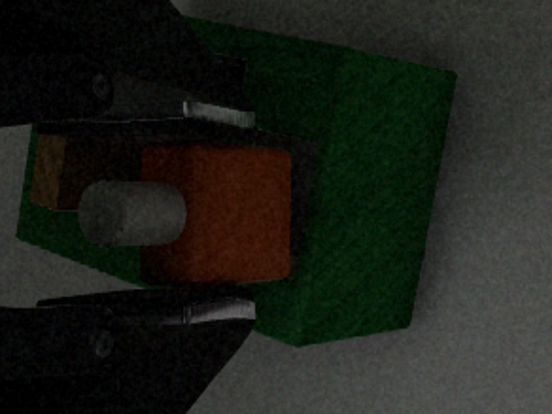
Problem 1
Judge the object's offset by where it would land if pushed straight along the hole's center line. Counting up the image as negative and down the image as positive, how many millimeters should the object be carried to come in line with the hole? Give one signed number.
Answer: -2 mm
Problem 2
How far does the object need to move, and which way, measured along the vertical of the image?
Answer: 2 mm toward the top
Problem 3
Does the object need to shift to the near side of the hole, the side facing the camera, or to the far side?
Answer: far
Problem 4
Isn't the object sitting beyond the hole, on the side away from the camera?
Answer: No
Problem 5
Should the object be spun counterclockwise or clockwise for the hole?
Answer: Clockwise
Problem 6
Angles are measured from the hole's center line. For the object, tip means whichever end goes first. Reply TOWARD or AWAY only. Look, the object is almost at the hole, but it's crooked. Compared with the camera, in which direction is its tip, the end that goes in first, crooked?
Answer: AWAY
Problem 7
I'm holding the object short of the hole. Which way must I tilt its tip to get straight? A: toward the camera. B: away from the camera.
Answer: A
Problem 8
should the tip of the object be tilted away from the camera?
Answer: no
